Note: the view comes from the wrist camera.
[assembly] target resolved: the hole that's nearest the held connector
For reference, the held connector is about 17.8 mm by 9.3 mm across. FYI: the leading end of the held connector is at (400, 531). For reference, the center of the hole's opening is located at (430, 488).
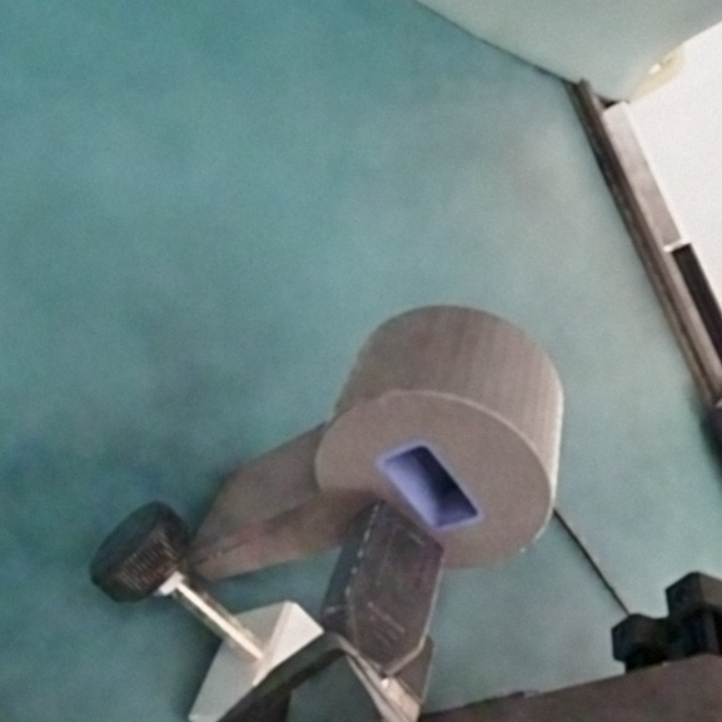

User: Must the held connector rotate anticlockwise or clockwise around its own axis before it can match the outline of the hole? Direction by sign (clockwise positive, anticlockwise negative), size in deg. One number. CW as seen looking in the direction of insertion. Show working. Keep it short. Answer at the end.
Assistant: Across its leading end, its midline runs from (366, 504) to (432, 557)
Matched to the hole, that would run from (374, 500) to (425, 560)
So it's rolled about 13° anticlockwise
Answer: 13

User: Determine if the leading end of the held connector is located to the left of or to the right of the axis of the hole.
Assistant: left

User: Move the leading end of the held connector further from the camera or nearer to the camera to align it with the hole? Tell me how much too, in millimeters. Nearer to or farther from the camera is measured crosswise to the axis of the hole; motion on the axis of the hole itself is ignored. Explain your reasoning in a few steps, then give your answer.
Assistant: Leading end at (400, 531), hole at (430, 488)
Gap along the axis ≈ 2.2 mm
Pushed straight in, it lands at (402, 523)
Its miss has a component of 40.5 px further from the camera
Scale that way ≈ 3.67 px/mm
Offset = 40.5 / 3.67 = 11.0 mm
Answer: nearer, 11.0 mm

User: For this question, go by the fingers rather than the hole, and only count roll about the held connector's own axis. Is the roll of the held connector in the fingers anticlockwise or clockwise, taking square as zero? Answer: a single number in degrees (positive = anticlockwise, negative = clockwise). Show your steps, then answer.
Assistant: Across its leading end, its midline runs from (366, 504) to (432, 557)
Square in the fingers, that would run from (370, 502) to (429, 559)
So it's rolled about 7° anticlockwise
Answer: 7

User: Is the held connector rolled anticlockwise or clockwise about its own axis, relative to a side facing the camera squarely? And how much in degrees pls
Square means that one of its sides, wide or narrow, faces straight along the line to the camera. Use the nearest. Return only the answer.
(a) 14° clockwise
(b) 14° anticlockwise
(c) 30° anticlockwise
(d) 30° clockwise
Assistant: d

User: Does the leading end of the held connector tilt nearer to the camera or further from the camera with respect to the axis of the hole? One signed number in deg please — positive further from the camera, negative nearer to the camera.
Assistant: 0
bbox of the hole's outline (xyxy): [377, 443, 482, 530]
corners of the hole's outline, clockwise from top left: (377, 461), (425, 443), (482, 515), (434, 530)
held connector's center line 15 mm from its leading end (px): (380, 594)
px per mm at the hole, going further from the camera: 3.8
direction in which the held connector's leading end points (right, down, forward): [0.23, -0.57, 0.78]
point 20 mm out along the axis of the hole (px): (408, 573)
